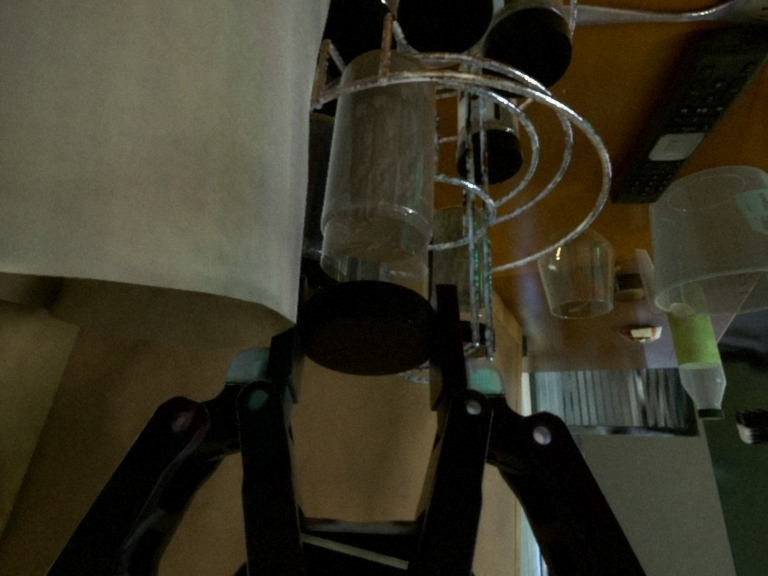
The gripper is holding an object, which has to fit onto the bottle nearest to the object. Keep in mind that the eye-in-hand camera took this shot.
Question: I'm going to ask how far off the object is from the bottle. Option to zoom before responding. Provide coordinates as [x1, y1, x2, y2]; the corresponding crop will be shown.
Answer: [270, 150, 480, 360]
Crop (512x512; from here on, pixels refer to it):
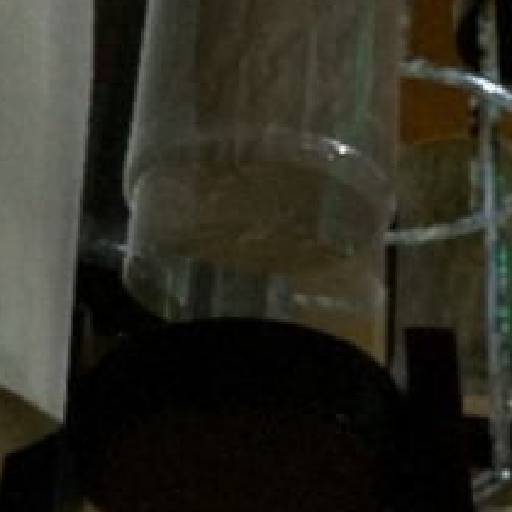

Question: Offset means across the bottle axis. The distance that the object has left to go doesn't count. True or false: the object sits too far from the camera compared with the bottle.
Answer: False

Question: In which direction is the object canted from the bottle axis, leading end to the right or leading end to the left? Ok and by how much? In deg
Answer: 1.7° left

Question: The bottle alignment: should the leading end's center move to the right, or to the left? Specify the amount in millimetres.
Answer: 0.4 mm right

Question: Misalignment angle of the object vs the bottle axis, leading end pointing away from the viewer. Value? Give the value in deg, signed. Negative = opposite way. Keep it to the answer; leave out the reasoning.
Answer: 12.9

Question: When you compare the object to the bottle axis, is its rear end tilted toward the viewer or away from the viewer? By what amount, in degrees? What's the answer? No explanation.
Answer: 12.9° toward

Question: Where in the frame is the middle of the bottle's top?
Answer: (258, 222)

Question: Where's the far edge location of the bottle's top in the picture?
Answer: (254, 273)

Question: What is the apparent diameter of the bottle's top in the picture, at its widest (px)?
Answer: 237

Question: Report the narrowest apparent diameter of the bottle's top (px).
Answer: 114

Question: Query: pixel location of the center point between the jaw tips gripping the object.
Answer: (245, 347)

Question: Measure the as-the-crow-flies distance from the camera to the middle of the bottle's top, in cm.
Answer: 16.4 cm

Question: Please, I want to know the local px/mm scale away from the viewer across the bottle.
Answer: 3.0

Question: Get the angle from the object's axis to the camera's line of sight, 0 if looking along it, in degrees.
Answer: 59.1

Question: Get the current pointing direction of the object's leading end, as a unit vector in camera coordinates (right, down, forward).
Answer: [0.02, -0.82, 0.57]

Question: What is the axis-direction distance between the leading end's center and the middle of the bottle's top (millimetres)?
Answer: 31.7

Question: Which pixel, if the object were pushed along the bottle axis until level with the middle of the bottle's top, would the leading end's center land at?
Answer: (256, 212)

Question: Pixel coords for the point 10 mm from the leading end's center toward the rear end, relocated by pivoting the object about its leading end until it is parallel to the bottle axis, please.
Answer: (236, 477)
